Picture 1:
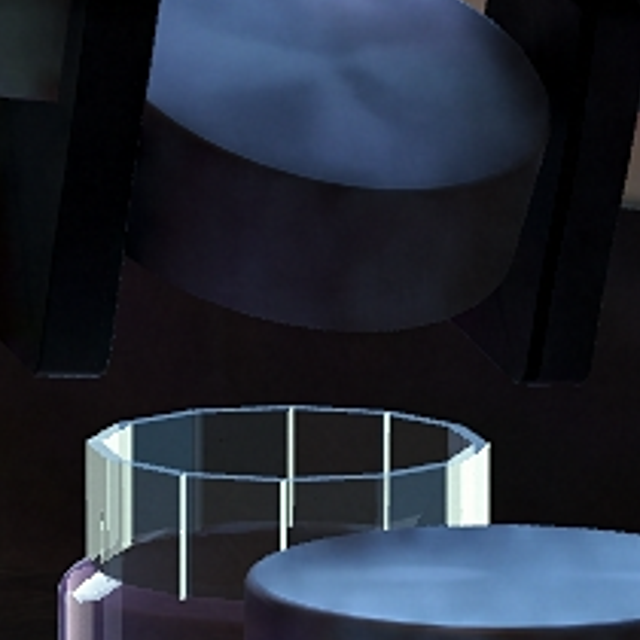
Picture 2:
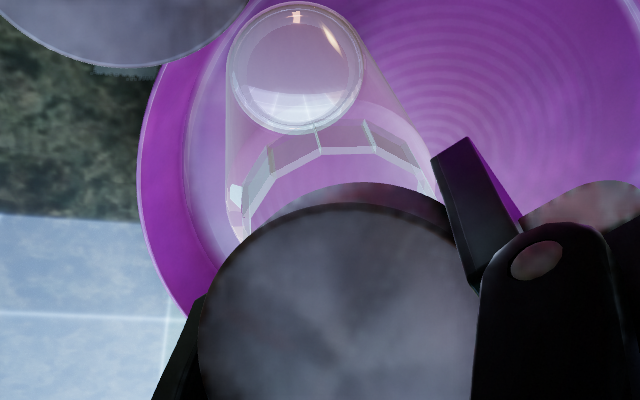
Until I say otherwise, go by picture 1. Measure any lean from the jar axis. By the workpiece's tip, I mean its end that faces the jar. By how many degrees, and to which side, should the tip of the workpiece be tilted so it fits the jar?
12.9° to the right

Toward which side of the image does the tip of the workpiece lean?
Left

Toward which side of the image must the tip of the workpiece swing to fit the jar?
Right

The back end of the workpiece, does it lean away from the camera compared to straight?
No

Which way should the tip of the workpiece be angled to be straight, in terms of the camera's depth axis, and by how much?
Toward the camera, 23.2°
